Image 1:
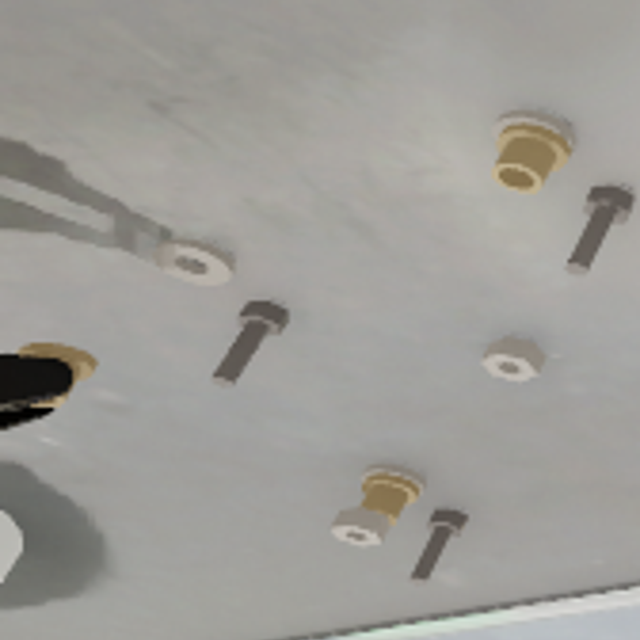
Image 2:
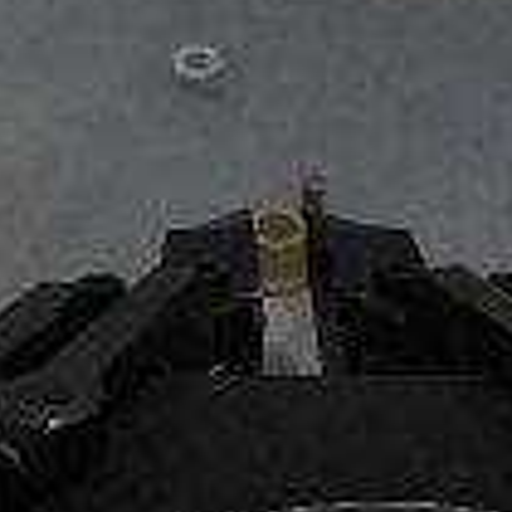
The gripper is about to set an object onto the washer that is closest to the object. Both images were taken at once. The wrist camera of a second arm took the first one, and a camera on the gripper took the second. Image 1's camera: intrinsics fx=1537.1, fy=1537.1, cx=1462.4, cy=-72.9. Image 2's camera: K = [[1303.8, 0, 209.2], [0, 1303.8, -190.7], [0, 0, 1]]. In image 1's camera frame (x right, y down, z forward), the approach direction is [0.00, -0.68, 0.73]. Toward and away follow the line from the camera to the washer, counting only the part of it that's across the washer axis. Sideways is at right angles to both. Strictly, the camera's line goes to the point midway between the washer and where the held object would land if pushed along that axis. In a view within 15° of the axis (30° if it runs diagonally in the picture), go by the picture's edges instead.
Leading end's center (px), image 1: (58, 358)
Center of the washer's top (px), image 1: (191, 265)
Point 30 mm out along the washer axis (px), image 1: (107, 382)
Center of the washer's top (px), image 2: (250, 320)
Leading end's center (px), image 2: (276, 268)
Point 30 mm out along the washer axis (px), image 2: (251, 207)
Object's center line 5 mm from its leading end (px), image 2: (276, 245)
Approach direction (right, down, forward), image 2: [0.01, 0.86, 0.51]
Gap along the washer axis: 26.5 mm
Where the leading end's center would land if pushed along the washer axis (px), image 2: (274, 368)
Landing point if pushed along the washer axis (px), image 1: (136, 255)
